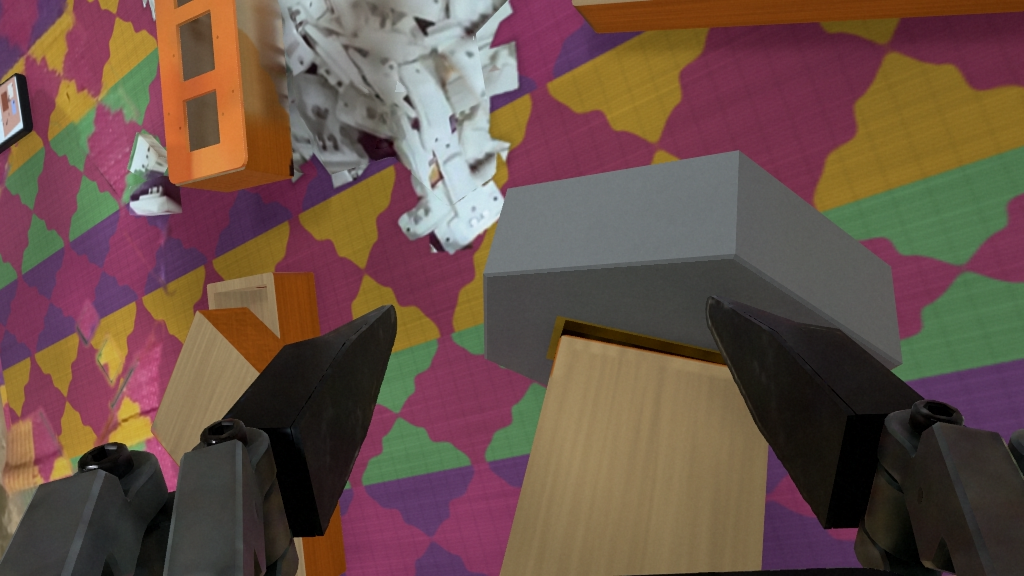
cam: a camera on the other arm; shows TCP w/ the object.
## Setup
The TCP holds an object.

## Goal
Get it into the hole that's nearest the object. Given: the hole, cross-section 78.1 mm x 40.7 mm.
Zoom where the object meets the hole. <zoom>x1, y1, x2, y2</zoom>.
<zoom>470, 176, 870, 576</zoom>
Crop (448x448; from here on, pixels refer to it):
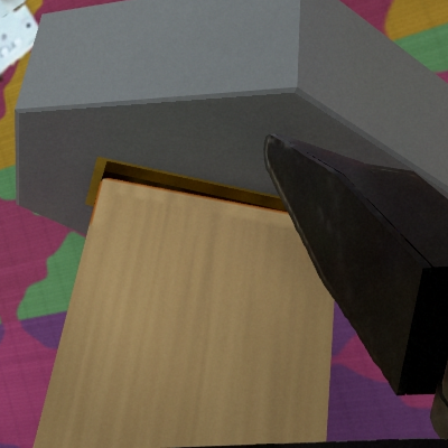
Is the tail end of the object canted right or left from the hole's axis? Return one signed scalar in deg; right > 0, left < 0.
-3
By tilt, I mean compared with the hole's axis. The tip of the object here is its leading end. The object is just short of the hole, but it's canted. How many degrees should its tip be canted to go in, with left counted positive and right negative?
+3°
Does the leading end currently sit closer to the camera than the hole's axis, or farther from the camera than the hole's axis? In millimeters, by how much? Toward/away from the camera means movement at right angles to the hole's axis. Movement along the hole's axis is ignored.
farther, 1.2 mm
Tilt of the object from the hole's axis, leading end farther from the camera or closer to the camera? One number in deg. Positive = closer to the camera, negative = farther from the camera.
0
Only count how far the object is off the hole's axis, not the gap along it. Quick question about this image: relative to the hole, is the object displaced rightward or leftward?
It's displaced rightward.
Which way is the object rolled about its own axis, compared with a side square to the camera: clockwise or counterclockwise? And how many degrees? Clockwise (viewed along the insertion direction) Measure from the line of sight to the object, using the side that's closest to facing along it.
clockwise, 2°
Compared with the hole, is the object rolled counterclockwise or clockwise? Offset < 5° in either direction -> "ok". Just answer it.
counterclockwise
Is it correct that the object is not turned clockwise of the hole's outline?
Yes
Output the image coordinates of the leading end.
[209, 219]
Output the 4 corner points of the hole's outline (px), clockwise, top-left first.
[106, 160], [343, 212], [294, 249], [93, 204]
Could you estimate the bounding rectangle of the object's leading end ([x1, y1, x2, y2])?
[102, 176, 337, 259]
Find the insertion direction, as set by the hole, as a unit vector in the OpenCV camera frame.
[0.22, -0.86, 0.47]
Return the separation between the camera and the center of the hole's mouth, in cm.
23.1 cm
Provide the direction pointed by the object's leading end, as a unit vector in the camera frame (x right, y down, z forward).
[0.26, -0.85, 0.45]
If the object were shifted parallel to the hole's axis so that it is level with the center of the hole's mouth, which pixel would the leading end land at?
[210, 210]
